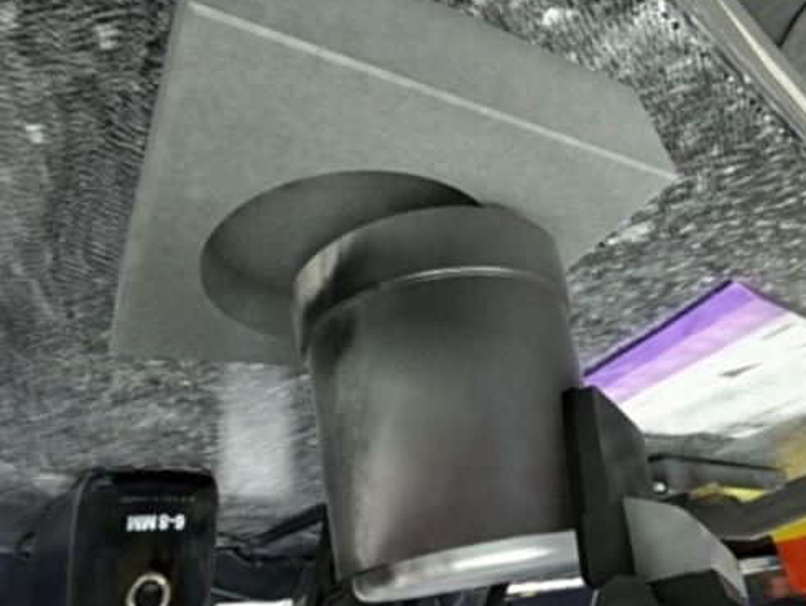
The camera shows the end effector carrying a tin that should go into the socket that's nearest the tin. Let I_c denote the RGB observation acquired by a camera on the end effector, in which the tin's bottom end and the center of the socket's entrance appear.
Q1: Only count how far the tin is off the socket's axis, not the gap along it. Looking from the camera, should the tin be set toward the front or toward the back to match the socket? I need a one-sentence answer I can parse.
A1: It should be set toward the front.
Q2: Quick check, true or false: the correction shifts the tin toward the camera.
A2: True
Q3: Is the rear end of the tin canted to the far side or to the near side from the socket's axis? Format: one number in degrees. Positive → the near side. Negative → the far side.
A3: -1
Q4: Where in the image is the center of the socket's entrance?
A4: [355, 274]
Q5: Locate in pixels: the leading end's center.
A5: [426, 291]
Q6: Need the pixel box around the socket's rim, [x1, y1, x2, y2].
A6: [199, 171, 501, 343]
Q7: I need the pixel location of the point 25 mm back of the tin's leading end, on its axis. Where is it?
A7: [442, 375]
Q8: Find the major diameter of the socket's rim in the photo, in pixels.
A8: 304
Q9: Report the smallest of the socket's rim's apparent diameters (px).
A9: 171
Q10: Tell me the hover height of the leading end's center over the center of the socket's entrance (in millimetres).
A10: 3
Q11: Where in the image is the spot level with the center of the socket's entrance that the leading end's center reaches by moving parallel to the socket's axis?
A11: [425, 281]
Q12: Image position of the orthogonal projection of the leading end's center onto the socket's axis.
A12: [357, 285]
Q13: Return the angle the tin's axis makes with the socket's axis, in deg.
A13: 1
